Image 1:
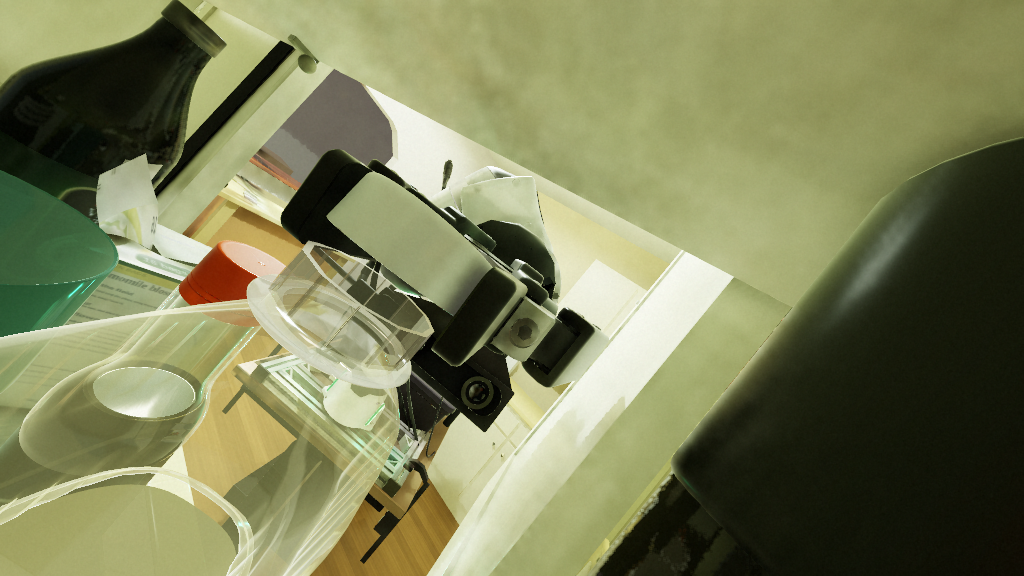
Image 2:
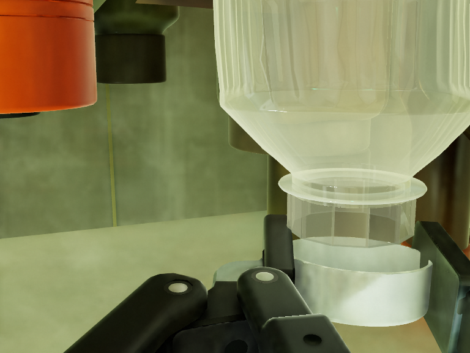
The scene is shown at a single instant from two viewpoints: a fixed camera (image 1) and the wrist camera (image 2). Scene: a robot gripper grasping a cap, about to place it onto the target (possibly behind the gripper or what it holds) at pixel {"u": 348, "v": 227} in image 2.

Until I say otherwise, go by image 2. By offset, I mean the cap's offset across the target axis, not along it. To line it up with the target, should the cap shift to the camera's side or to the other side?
the other side

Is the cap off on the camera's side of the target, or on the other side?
the camera's side

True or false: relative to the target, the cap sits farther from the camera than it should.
False

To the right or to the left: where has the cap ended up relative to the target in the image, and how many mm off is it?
To the right, 2 mm

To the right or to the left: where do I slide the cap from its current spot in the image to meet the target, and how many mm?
To the left, 2 mm

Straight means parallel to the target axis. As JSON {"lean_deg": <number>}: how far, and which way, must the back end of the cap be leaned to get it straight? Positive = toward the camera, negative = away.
{"lean_deg": -6}

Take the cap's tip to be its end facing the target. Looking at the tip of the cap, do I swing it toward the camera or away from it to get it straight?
Toward

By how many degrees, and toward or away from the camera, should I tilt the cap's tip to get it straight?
6 degrees, toward the camera.

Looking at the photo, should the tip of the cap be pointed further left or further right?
It should be pointed further left.

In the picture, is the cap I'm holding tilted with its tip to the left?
No
